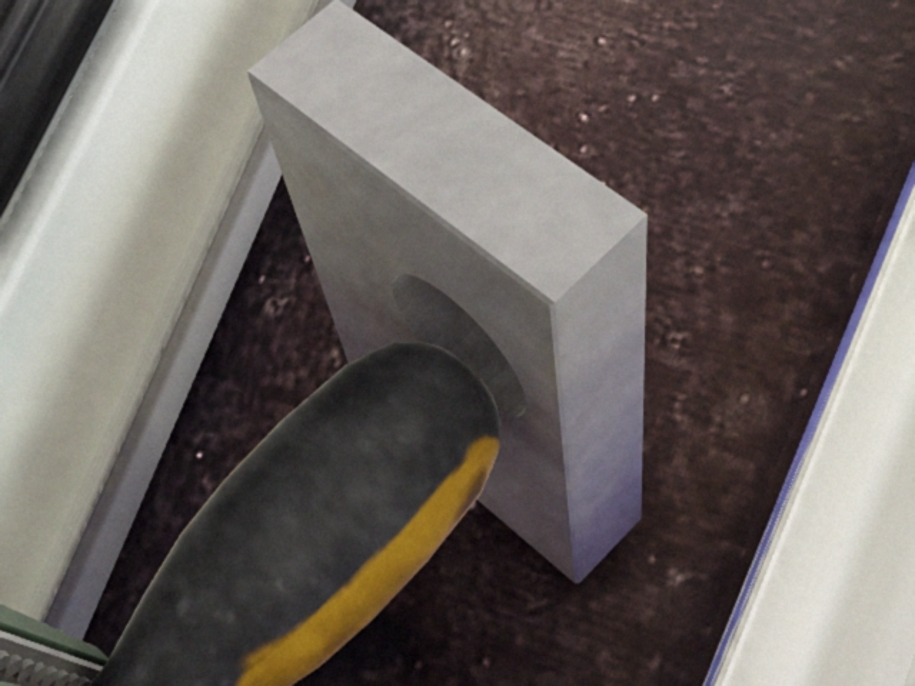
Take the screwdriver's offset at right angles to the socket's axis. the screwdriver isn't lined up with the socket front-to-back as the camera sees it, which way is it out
back, away from the camera
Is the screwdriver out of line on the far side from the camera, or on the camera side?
On the far side from the camera, 4 mm.
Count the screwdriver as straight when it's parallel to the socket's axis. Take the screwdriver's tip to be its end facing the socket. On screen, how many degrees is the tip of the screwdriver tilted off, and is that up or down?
3°, up
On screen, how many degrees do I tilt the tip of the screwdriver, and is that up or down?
3°, down
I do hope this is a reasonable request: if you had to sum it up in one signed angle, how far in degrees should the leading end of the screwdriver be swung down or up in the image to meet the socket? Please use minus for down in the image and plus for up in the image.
-3°
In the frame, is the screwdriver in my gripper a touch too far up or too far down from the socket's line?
down
